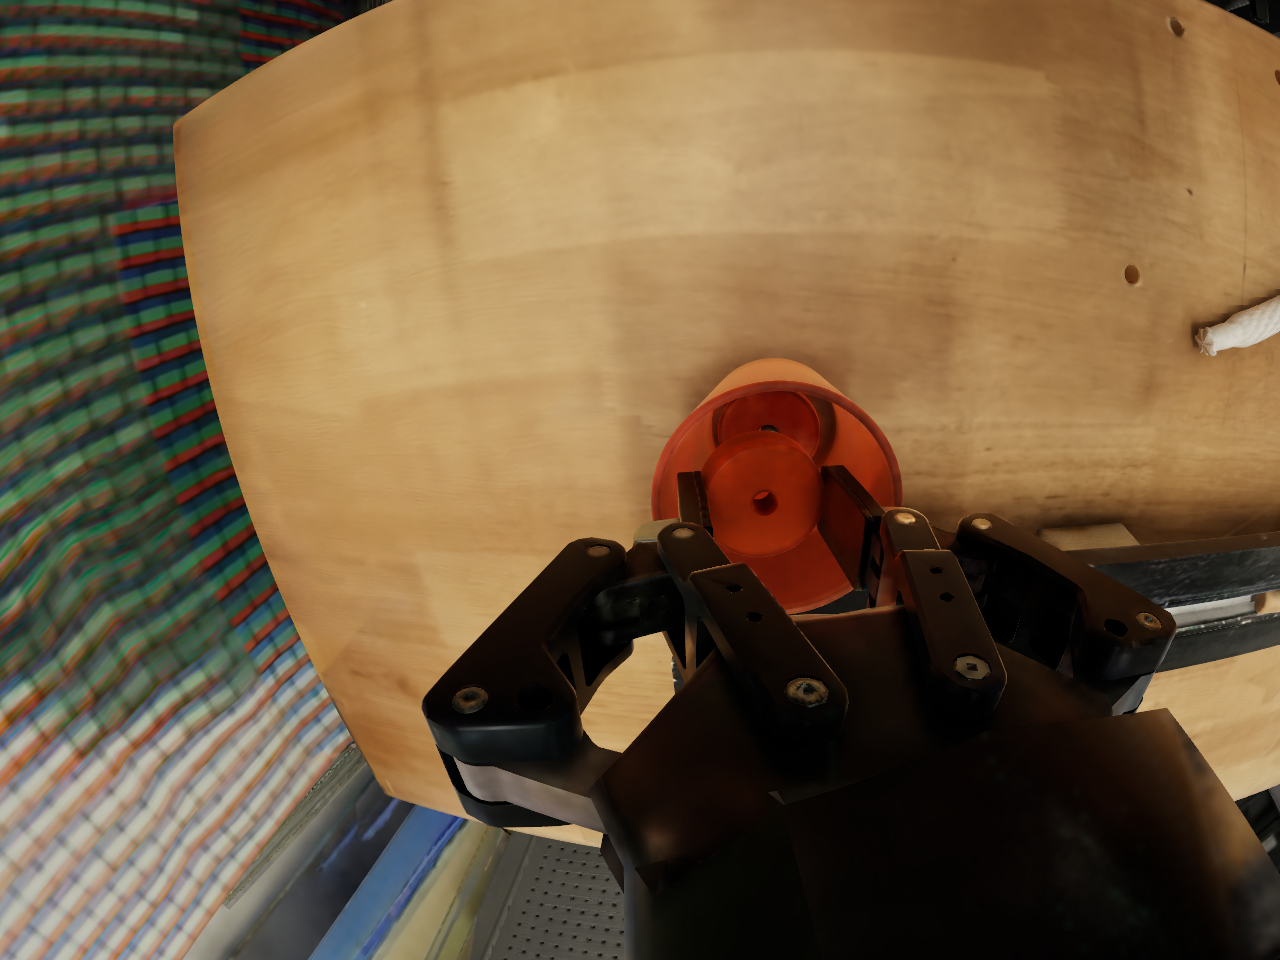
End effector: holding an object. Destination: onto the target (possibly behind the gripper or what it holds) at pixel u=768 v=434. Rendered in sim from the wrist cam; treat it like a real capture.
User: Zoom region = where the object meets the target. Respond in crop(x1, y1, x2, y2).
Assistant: crop(620, 330, 860, 570)
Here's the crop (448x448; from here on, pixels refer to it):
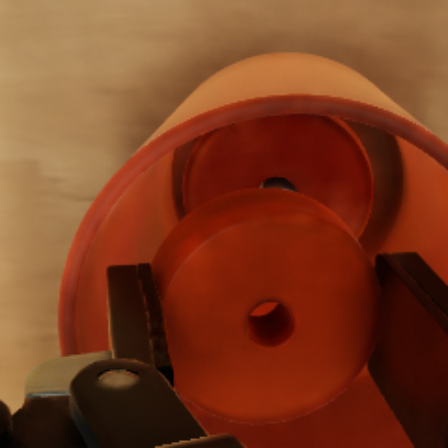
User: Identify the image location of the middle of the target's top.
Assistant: (278, 195)
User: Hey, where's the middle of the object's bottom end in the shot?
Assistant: (257, 295)
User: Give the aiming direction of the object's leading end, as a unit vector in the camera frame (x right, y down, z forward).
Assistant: [0.00, -0.38, 0.93]
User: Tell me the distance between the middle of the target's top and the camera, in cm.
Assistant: 20.7 cm
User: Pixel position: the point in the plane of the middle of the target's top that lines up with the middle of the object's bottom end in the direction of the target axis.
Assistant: (261, 215)
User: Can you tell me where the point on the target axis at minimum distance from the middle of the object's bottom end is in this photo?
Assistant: (277, 272)
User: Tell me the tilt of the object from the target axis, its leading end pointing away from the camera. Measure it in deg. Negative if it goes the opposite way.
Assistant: 2
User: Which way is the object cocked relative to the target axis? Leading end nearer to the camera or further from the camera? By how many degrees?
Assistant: Further, 2°
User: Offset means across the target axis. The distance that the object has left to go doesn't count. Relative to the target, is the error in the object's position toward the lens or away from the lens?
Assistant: Away from the lens
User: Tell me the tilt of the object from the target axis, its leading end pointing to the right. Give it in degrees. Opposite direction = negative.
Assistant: -12
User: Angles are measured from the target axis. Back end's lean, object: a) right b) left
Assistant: a
